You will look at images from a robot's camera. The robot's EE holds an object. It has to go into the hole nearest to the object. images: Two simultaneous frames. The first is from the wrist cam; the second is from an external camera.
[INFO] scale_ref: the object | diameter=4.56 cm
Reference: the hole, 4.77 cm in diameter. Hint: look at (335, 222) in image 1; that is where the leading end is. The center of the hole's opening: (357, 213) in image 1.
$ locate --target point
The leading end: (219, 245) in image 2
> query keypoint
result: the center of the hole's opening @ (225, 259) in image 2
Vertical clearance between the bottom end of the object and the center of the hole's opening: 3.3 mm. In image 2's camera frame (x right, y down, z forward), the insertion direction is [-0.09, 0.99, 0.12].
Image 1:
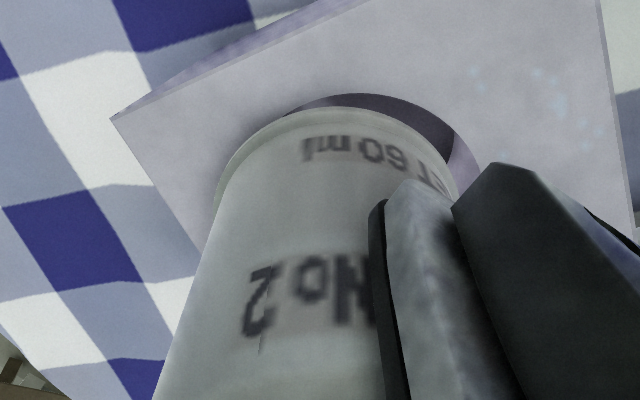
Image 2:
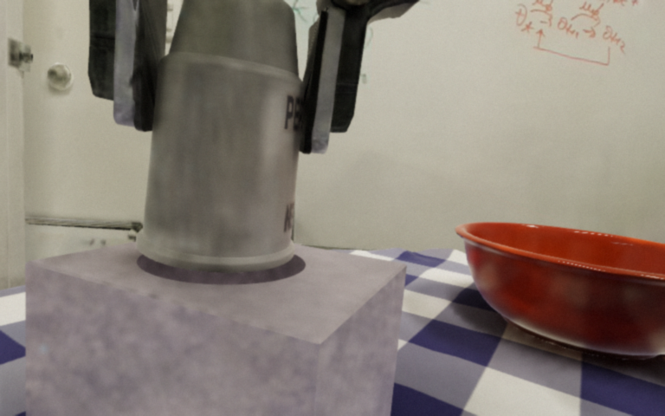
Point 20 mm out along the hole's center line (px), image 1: (353, 279)
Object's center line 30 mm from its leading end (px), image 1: (338, 345)
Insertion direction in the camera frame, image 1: [0.11, -0.49, 0.87]
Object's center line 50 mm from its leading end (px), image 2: (235, 75)
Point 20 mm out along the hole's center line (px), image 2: (229, 192)
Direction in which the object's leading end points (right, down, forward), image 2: [-0.14, 0.97, 0.19]
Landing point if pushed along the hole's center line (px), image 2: (218, 256)
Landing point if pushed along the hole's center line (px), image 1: (337, 213)

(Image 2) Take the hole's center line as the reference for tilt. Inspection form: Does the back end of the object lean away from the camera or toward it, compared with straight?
The back end leans 5° toward the camera.

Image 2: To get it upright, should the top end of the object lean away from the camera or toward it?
away

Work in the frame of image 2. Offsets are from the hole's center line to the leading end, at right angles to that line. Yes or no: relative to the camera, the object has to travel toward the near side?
Yes

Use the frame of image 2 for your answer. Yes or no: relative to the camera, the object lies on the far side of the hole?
Yes

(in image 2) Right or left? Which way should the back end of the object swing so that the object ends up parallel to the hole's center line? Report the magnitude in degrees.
Left, 2 degrees

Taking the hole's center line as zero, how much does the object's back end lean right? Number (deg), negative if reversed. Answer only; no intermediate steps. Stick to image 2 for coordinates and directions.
+2

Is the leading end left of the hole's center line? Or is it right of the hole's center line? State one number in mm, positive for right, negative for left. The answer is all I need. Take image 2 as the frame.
-2

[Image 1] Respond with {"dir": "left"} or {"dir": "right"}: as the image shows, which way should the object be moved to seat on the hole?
{"dir": "right"}
